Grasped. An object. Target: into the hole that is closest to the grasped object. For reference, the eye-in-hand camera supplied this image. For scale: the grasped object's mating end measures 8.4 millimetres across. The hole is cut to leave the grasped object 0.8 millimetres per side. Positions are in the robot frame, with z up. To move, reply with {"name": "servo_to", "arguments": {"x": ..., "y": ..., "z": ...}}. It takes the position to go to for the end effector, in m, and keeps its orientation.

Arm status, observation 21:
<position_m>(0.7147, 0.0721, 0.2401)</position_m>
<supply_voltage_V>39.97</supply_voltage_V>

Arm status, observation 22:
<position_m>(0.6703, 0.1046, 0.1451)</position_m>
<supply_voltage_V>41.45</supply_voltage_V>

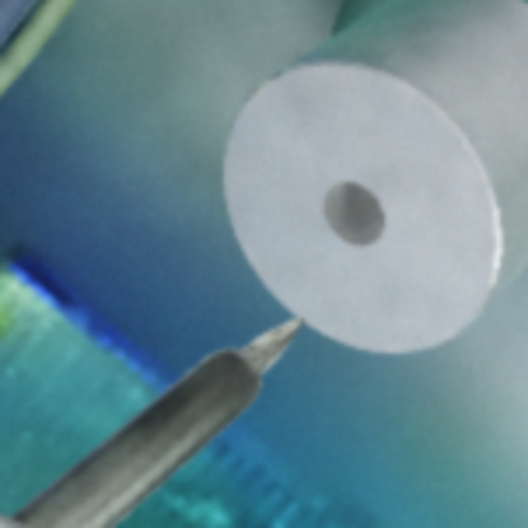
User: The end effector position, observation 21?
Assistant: (0.7147, 0.0721, 0.2401)
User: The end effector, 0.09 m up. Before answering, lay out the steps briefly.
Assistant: Now at (0.6703, 0.1046, 0.1451)
Move by (0.0000, 0.0000, 0.0900)
x: 0.6703 + 0.0000 = 0.6703
y: 0.1046 + 0.0000 = 0.1046
z: 0.1451 + 0.0900 = 0.2351
Answer: {"name": "servo_to", "arguments": {"x": 0.6703, "y": 0.1046, "z": 0.2351}}
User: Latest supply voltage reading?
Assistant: 41.45 V
